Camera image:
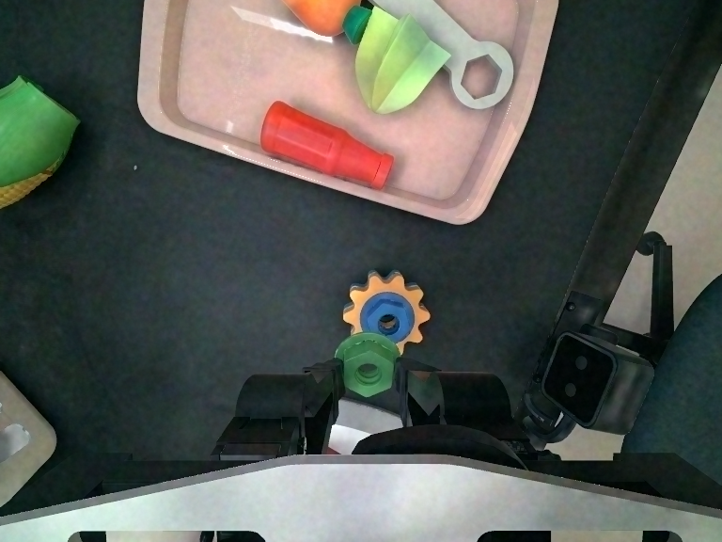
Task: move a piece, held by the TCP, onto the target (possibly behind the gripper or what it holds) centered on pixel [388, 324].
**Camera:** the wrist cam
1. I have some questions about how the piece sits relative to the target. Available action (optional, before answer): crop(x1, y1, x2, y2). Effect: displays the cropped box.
crop(290, 270, 450, 430)
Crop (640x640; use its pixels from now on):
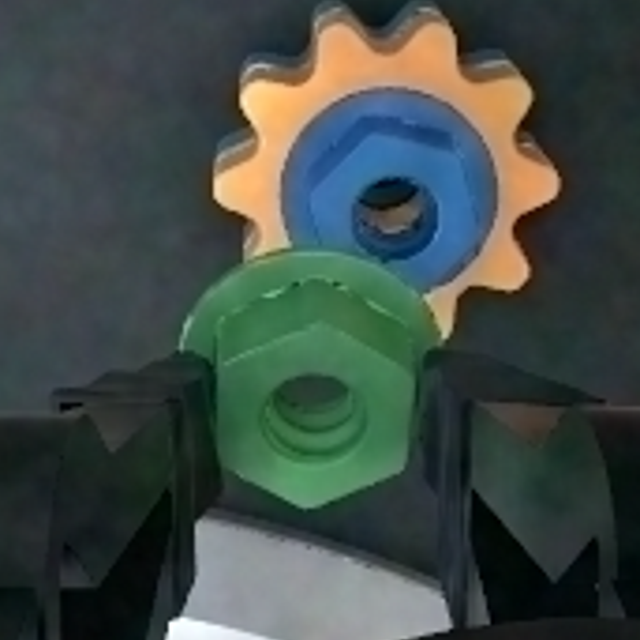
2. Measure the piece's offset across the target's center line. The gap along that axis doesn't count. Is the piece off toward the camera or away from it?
away
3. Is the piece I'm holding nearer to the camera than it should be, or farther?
It's farther than it should be.
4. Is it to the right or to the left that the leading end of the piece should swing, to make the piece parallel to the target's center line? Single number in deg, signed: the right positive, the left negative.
-2
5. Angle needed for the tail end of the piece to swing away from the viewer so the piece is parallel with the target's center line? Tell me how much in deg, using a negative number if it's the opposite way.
-10
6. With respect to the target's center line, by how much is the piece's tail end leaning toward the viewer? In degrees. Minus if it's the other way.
-10
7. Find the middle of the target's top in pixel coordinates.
(394, 219)
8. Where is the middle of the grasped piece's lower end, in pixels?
(311, 360)
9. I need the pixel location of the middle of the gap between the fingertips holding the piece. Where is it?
(319, 407)
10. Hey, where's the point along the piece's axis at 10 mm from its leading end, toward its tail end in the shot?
(313, 407)
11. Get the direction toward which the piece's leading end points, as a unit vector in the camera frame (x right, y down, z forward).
[-0.01, -0.35, 0.94]
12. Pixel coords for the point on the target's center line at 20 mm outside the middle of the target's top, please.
(407, 267)
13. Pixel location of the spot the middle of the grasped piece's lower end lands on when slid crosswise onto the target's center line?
(415, 295)
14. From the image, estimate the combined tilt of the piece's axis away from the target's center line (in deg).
10 degrees
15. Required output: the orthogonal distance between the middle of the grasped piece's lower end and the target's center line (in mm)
16 mm
